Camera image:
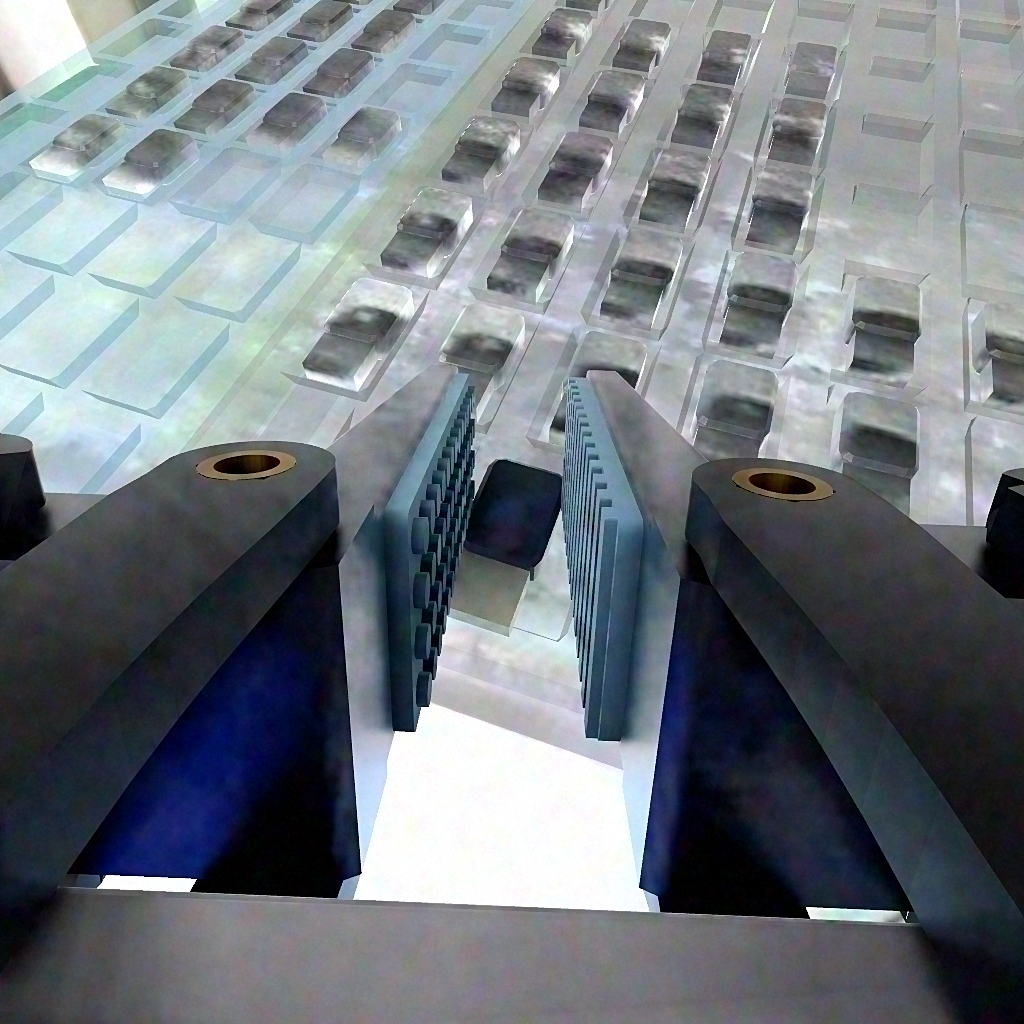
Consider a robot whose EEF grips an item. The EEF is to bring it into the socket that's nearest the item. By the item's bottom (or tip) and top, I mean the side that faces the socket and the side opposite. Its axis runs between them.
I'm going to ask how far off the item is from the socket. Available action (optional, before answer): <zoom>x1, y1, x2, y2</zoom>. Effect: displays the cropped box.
<zoom>310, 400, 690, 780</zoom>
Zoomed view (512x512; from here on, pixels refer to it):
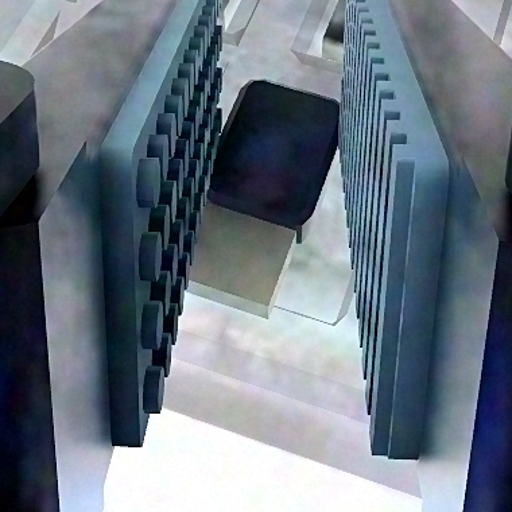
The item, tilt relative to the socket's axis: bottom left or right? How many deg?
0.1 degrees left
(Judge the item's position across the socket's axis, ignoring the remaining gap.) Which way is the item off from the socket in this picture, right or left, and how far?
Left, 6 mm
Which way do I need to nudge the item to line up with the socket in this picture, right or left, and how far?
Right, 6 mm
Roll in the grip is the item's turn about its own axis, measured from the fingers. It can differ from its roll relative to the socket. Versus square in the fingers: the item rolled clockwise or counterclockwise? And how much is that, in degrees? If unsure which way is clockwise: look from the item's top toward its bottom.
17.3 degrees clockwise
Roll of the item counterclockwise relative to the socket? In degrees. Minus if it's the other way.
-0.2
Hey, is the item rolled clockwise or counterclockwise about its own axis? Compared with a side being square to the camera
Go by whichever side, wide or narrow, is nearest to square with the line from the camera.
Clockwise
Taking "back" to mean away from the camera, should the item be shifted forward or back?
back
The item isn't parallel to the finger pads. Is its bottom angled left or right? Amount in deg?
0.6 degrees right
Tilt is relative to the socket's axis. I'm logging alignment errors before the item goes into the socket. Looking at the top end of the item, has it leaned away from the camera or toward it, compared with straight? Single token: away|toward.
toward
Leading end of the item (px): (262, 205)
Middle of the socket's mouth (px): (309, 186)
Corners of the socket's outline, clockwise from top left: (281, 69), (415, 106), (342, 326), (189, 277)
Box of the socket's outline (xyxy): [189, 69, 415, 326]
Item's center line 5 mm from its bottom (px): (261, 187)
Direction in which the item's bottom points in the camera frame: [0.00, 0.49, 0.87]
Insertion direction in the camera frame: [0.00, 0.56, 0.83]
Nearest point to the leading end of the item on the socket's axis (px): (309, 181)
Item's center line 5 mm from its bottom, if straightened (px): (261, 184)
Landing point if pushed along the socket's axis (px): (262, 210)
